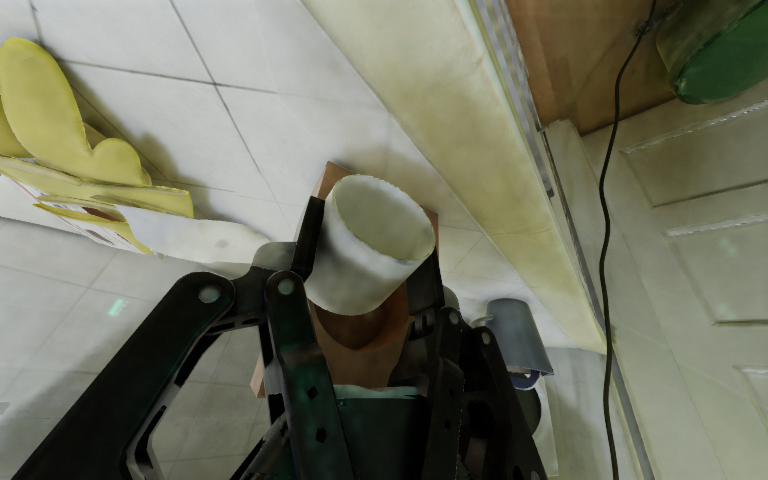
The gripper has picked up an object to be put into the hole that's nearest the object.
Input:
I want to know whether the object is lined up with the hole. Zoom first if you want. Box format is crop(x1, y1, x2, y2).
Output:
crop(160, 140, 470, 450)
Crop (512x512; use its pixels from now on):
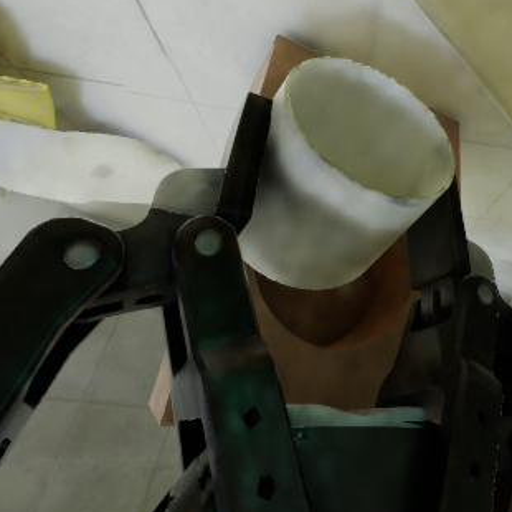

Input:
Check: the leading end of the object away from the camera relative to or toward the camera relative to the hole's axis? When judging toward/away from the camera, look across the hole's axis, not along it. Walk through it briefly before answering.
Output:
Leading end at (303, 214), hole at (341, 260)
Gap along the axis ≈ 6.9 mm
Pushed straight in, it lands at (296, 219)
Its miss has a component of 21.3 px toward the camera
Scale that way ≈ 2.38 px/mm
Offset = 21.3 / 2.38 = 8.9 mm
Answer: Toward

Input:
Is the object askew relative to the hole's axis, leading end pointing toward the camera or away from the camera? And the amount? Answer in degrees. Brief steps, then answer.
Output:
Leading end at (303, 214)
50 mm back along its center line: (373, 131)
If it were straight, that would be at (375, 164)
The difference has a component of 16.6 px away from the camera
At about 2.83 px/mm, that's 16.6 / 2.83 = 5.9 mm
Its back end leans asin(5.9 / 50) = 7° that way, so its leading end points toward the camera
Answer: 7 degrees toward

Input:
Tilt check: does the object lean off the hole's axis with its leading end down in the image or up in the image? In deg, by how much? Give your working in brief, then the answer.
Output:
Leading end at (303, 214)
50 mm back along its center line: (373, 131)
If it were straight, that would be at (375, 164)
The difference has a component of 32.5 px up in the image
At about 3.65 px/mm, that's 32.5 / 3.65 = 8.9 mm
Its back end leans asin(8.9 / 50) = 10° that way, so its leading end points down in the image
Answer: 10 degrees down

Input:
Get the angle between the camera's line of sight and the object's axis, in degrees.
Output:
36

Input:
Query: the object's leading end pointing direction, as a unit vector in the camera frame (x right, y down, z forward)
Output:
[-0.50, 0.55, 0.67]
